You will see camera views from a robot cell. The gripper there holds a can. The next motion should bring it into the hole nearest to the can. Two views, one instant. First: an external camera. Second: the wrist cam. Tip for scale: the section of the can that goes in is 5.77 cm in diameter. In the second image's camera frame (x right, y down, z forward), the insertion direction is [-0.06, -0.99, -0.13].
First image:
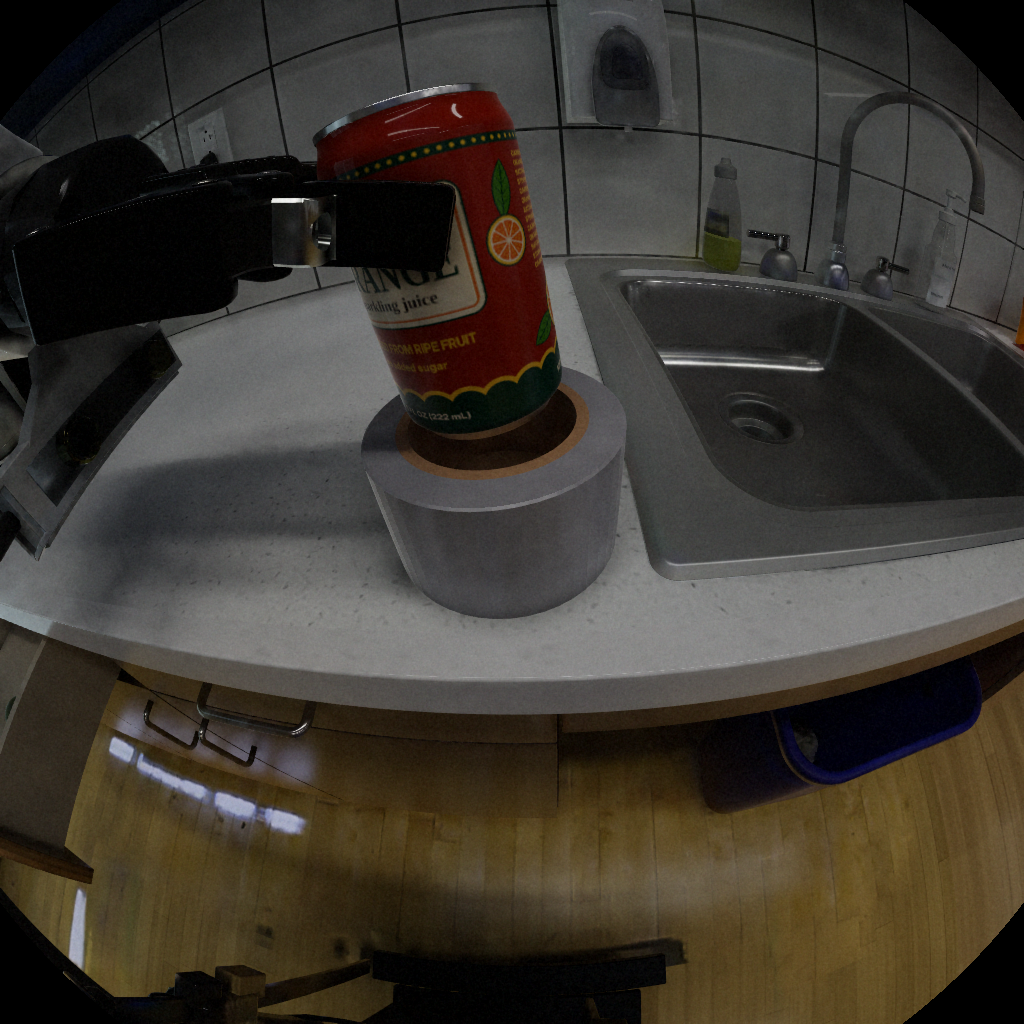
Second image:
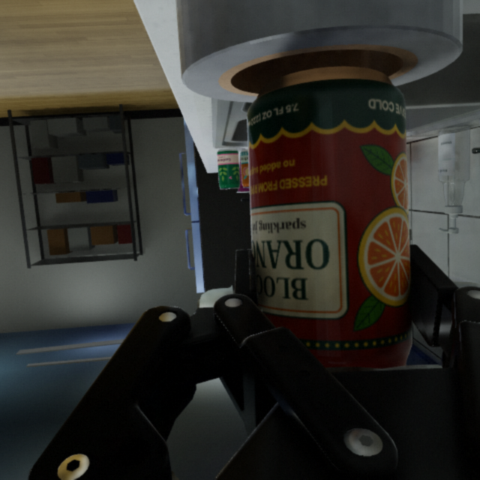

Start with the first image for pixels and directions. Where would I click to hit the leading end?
(487, 400)

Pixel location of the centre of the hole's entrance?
(490, 416)

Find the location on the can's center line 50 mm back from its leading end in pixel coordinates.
(450, 272)

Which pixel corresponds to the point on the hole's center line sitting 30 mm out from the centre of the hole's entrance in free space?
(480, 342)

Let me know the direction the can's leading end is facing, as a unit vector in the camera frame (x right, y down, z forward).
[0.21, 0.68, 0.70]

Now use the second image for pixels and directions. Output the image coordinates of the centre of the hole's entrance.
(314, 76)

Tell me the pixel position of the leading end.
(322, 90)

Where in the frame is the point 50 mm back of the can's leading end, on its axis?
(326, 223)

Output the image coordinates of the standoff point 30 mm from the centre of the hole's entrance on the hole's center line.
(317, 157)

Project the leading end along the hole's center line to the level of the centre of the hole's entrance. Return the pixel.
(322, 75)

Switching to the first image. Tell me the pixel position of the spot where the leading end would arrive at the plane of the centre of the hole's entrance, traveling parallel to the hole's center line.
(489, 412)

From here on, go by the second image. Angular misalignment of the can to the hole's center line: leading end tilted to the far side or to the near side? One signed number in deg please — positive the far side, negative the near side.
6.9

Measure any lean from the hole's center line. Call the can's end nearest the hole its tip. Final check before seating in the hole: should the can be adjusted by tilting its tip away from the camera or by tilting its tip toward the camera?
It should be adjusted by tilting its tip 6.9° toward the camera.

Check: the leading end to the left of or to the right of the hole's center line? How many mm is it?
Right, 2.9 mm

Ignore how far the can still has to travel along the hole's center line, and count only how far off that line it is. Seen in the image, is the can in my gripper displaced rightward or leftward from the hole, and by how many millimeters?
Rightward, 2.9 mm

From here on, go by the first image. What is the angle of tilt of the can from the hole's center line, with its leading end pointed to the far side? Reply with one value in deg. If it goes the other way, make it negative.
0.9

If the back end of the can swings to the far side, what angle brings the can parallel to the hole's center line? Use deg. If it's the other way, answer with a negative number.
0.9
